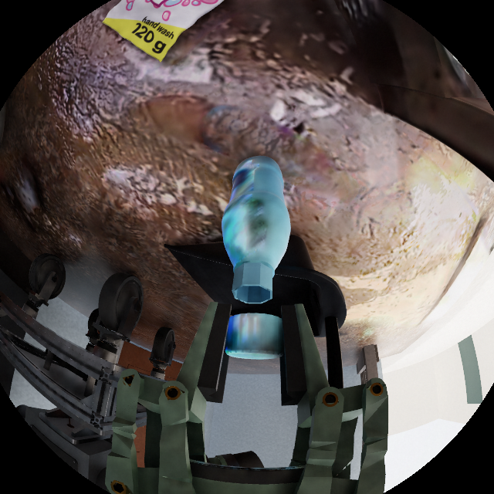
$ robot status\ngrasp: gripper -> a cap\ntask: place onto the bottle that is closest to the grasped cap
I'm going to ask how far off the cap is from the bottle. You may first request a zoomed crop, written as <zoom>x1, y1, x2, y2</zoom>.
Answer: <zoom>200, 240, 320, 360</zoom>
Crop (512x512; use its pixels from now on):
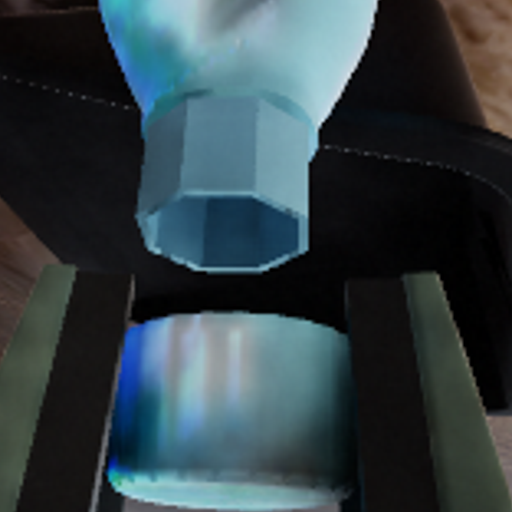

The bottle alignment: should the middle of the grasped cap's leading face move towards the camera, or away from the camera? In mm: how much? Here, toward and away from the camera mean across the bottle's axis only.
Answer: Away, 3.4 mm

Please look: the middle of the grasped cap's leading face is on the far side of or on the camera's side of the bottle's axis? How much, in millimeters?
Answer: Camera's side, 3.4 mm

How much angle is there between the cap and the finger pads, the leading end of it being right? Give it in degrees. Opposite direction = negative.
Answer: 0

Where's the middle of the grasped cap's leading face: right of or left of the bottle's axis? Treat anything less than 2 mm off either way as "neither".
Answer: Right

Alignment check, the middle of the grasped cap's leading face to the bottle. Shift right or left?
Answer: Left

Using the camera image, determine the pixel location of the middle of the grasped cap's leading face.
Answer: (237, 351)

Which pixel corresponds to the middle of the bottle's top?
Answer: (223, 234)

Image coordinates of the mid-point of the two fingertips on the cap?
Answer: (238, 337)

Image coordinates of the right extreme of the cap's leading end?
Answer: (356, 353)

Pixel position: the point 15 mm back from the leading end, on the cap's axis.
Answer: (232, 461)

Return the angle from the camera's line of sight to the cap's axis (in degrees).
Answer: 73°

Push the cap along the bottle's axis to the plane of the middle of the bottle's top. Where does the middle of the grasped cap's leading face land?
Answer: (243, 224)

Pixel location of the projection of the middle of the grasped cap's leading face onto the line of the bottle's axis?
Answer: (215, 358)

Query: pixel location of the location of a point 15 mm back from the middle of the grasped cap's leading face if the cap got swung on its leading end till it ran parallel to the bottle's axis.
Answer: (230, 460)
